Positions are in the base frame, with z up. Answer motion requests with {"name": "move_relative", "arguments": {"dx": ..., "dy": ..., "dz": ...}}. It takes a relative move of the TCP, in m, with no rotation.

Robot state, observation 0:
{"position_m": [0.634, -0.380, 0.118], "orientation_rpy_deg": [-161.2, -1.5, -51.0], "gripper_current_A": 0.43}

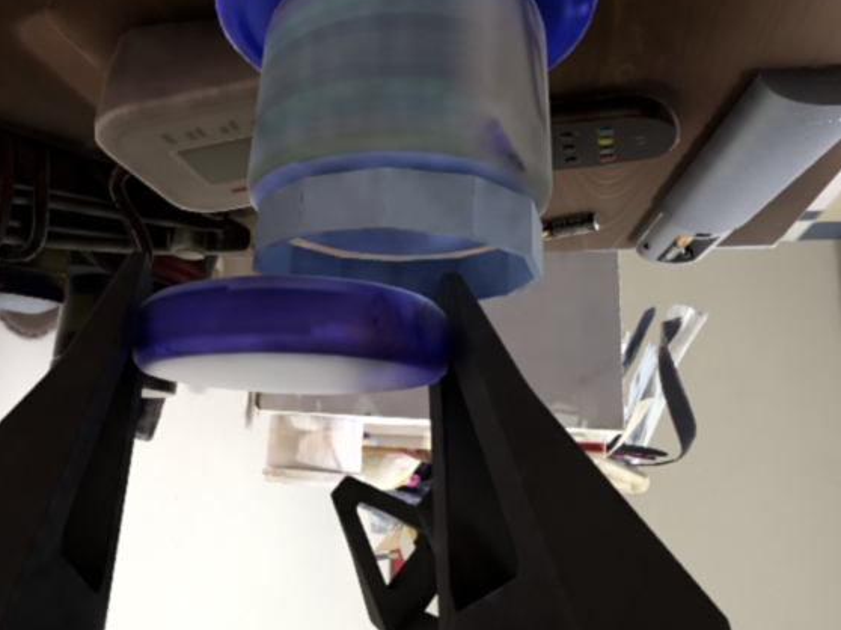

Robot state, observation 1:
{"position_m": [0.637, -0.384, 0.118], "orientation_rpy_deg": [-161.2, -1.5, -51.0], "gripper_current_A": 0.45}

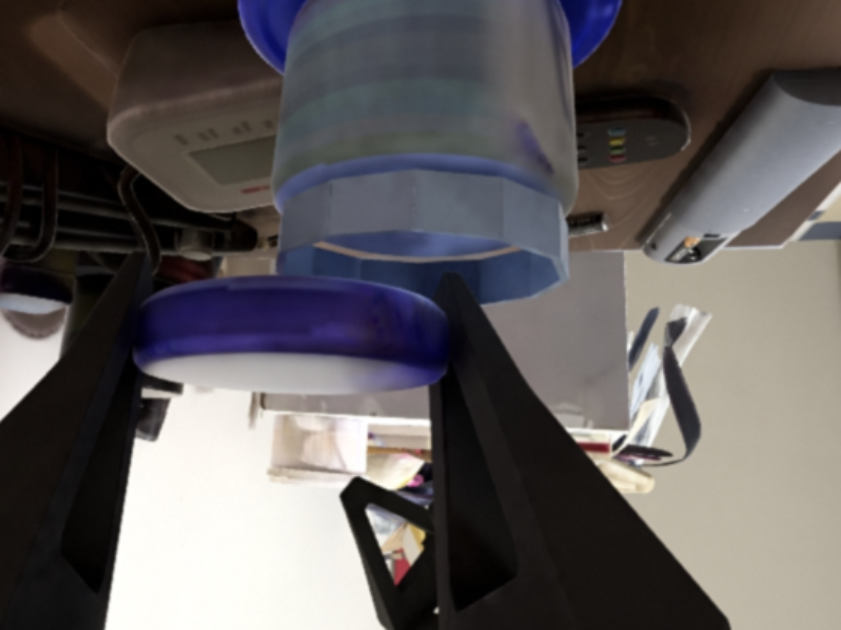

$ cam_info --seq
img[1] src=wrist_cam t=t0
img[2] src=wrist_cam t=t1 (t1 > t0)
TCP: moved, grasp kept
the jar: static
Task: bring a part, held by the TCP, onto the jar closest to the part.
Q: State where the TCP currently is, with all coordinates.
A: [0.637, -0.384, 0.118]
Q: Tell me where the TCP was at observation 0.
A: [0.634, -0.380, 0.118]
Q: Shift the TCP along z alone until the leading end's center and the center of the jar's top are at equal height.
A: {"name": "move_relative", "arguments": {"dx": 0.000, "dy": 0.000, "dz": -0.007}}
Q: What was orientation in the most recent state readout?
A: [-161.2, -1.5, -51.0]
